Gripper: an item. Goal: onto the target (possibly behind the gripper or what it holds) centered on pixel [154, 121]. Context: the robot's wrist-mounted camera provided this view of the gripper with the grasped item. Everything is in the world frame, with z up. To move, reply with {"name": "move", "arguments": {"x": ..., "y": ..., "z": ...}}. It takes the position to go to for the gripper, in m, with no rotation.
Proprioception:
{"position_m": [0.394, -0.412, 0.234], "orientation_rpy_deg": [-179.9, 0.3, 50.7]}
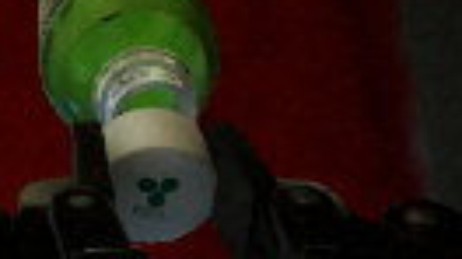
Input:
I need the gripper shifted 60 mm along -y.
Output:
{"name": "move", "arguments": {"x": 0.394, "y": -0.472, "z": 0.234}}
